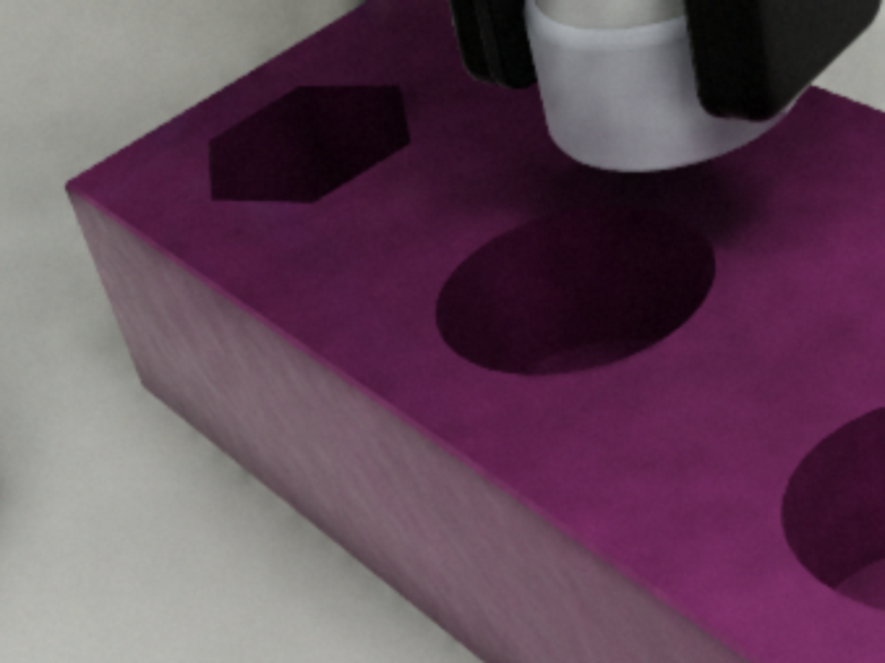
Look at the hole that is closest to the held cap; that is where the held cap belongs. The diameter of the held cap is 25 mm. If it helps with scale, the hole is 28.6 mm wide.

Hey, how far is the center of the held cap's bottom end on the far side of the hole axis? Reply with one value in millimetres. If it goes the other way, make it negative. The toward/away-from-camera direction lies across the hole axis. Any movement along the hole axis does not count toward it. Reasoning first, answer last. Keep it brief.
Leading end at x=674, y=100, hole at x=572, y=287
Gap along the axis ≈ 13.9 mm
Pushed straight in, it lands at x=692, y=214
Its miss has a component of 44.7 px to the far side
Scale that way ≈ 5.46 px/mm
Offset = 44.7 / 5.46 = 8.2 mm
So: 8.2

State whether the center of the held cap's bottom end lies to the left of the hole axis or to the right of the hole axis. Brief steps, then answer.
Leading end at x=674, y=100, hole at x=572, y=287
Gap along the axis ≈ 13.9 mm
Pushed straight in, it lands at x=692, y=214
Its miss has a component of 131.6 px right
Scale that way ≈ 10.03 px/mm
Offset = 131.6 / 10.03 = 13.1 mm
So: Right

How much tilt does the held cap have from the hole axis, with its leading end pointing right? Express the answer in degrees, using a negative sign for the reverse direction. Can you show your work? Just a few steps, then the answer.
Leading end at x=674, y=100
10 mm back along its center line: x=659, y=12
If it were straight, that would be at x=661, y=12
The difference has a component of 1.2 px left
At about 10.88 px/mm, that's 1.2 / 10.88 = 0.1 mm
Its back end leans asin(0.1 / 10) = 1° that way, so its leading end points right
So: 1

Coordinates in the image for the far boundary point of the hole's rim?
x=561, y=211

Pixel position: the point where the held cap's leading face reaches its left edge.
x=549, y=132

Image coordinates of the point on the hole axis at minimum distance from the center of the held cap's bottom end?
x=548, y=175
